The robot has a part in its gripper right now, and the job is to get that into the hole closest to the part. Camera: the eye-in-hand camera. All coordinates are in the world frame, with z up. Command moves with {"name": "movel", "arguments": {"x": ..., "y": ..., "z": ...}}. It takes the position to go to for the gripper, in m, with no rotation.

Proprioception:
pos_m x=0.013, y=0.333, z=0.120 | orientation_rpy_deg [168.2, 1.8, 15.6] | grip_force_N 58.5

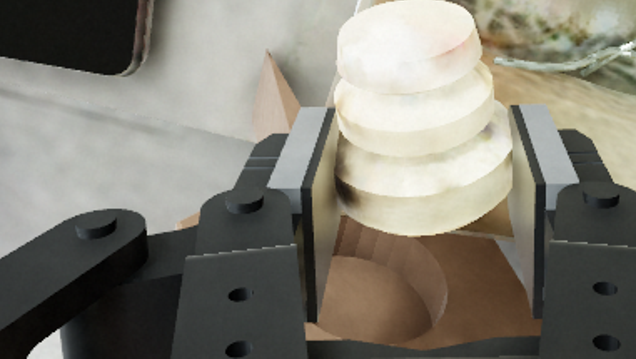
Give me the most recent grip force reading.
58.5 N
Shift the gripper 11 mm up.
{"name": "movel", "arguments": {"x": 0.013, "y": 0.333, "z": 0.131}}
